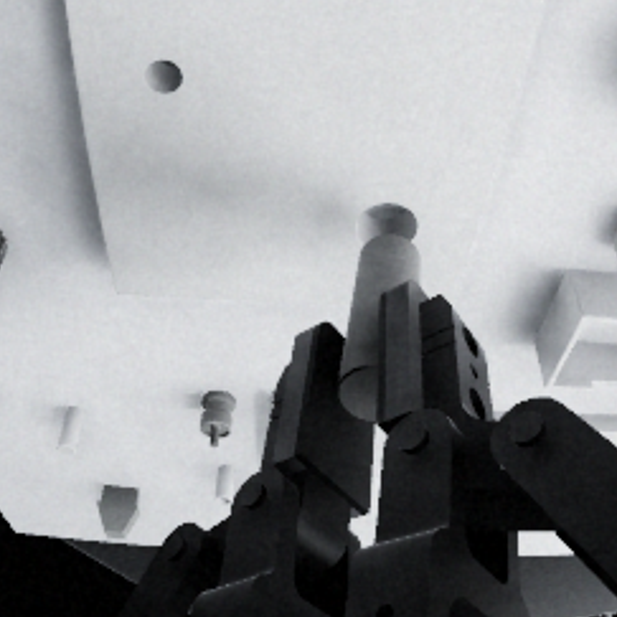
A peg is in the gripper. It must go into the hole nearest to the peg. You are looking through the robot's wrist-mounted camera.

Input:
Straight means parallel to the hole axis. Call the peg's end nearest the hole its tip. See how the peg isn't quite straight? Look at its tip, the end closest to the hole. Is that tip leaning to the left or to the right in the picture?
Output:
Right
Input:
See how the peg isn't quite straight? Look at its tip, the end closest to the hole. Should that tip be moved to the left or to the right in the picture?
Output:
Left
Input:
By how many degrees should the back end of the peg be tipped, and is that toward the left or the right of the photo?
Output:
5.5°, toward the right.
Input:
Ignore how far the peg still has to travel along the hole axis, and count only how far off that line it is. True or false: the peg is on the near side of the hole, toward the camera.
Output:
True
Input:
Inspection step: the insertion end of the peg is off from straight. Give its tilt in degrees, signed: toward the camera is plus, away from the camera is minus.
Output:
-11.0°
